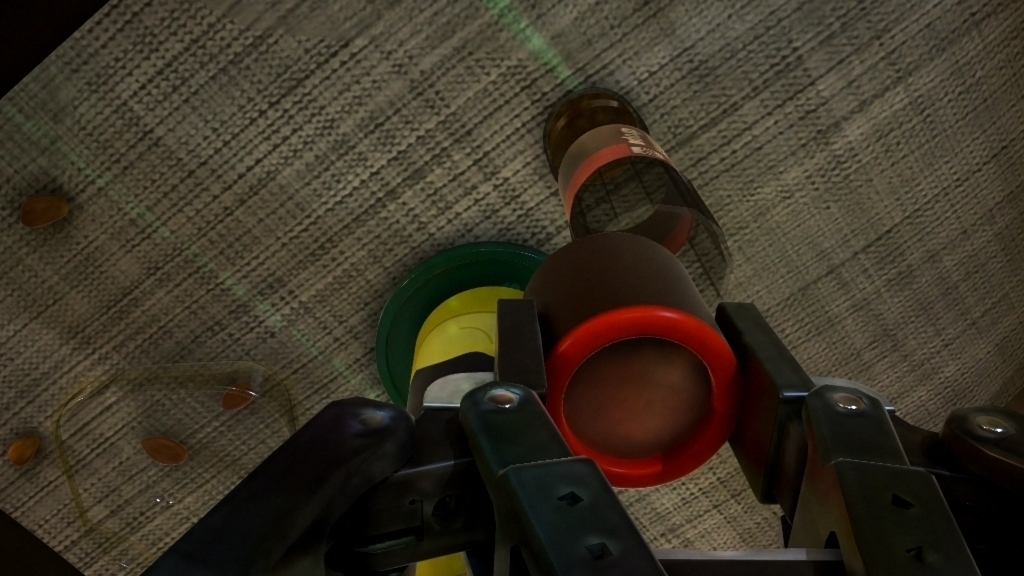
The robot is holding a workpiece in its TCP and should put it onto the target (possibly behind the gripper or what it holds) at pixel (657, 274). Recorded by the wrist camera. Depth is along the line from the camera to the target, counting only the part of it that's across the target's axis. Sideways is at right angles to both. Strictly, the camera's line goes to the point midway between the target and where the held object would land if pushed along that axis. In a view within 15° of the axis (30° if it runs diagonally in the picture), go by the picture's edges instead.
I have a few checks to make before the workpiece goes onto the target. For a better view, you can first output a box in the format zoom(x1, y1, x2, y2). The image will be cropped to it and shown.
zoom(380, 90, 800, 510)
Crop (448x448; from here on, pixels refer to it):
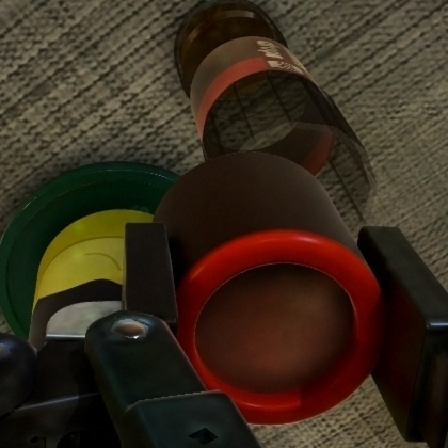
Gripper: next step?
Move the workpiece 12.9 mm to the right and 2.7 mm toward the viewer. Then slide it straight on.
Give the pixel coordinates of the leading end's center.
[243, 240]
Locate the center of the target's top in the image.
[295, 197]
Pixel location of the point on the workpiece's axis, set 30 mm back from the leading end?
[265, 318]
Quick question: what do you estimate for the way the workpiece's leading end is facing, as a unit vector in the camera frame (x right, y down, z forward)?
[-0.02, -0.42, 0.91]
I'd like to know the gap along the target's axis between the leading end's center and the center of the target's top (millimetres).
5.2 mm
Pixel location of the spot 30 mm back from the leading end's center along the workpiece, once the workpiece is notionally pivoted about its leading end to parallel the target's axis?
[265, 320]
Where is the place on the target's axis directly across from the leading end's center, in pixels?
[300, 208]
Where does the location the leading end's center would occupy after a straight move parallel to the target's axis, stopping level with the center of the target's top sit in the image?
[240, 228]
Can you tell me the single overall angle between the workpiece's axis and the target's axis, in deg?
1.1°
